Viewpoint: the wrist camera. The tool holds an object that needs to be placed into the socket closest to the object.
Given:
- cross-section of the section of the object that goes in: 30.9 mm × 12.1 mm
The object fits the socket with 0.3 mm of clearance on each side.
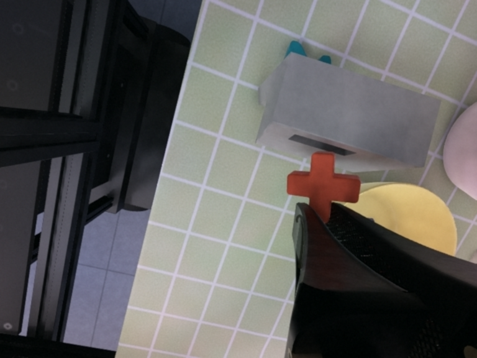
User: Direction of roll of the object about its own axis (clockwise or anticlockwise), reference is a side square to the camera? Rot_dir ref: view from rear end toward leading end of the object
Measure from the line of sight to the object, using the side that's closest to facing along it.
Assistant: anticlockwise
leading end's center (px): (324, 152)
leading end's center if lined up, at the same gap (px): (318, 153)
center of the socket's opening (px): (321, 145)
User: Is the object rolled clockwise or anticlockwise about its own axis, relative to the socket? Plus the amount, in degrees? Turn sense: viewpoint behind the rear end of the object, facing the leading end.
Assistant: anticlockwise, 28 deg
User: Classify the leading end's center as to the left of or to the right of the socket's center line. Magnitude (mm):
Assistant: right, 2.1 mm
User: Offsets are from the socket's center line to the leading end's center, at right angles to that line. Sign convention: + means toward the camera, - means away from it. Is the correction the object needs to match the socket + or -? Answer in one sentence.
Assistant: The correction is -.
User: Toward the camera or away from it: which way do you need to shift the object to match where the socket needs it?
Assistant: Away
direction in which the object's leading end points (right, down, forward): [-0.01, -0.98, -0.21]
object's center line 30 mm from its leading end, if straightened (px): (307, 213)
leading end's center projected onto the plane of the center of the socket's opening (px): (326, 144)
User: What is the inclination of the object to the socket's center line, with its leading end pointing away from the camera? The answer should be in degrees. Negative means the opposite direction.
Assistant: -18
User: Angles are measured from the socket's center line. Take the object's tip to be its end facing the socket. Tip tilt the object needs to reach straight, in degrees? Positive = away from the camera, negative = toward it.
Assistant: +18°
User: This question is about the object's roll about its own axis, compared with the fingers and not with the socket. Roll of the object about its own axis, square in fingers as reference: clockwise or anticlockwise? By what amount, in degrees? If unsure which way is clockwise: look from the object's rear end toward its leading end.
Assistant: anticlockwise, 27 deg
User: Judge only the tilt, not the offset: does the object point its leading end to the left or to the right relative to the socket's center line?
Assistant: left
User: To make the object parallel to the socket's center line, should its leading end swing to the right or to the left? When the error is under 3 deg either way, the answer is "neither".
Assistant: right
